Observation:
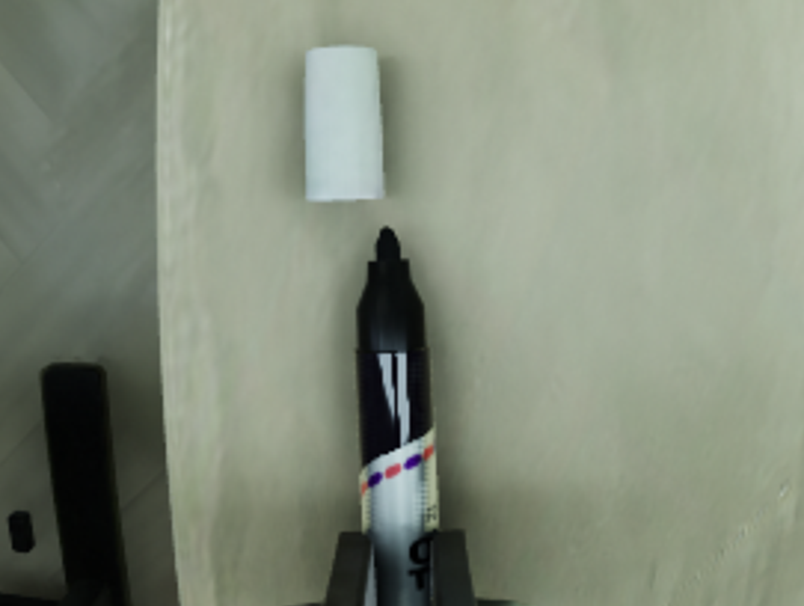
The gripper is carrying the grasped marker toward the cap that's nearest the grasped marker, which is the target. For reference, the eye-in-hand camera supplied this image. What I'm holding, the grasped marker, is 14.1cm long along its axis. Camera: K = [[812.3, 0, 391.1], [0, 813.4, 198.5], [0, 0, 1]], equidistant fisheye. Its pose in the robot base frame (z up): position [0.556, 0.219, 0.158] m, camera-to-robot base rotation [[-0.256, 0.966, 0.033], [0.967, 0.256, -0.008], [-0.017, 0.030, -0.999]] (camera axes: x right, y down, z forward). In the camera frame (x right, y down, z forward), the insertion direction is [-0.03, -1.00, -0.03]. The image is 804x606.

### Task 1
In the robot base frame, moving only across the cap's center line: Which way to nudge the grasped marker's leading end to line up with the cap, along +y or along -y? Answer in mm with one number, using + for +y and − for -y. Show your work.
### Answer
Move right ≈ -7.6 mm, along [-0.28, 0.96, -0.05]
Move farther from the camera ≈ -3.7 mm, along [0.02, -0.05, -1.00]
y: -7.6 × 0.96 + -3.7 × -0.05 = -7.1 mm
Answer: -7.1

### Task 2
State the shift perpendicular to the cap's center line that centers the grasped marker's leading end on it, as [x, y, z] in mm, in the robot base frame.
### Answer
[2.1, -7.1, 4.1]

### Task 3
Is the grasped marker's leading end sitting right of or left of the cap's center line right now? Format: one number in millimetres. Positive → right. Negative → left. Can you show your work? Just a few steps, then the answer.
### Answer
Leading end at (386, 226), cap at (345, 198)
Gap along the axis ≈ 5.5 mm
Pushed straight in, it lands at (385, 197)
Its miss has a component of 40.5 px right
Scale that way ≈ 5.32 px/mm
Offset = 40.5 / 5.32 = 7.6 mm
Answer: 7.6

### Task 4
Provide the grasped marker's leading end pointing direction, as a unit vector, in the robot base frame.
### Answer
[-0.95, -0.30, -0.10]

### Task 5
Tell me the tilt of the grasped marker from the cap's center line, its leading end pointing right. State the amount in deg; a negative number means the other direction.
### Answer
-1
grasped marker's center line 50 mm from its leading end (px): (398, 482)
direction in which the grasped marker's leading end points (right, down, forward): [-0.05, -1.00, 0.07]
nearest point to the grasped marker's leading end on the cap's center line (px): (346, 228)
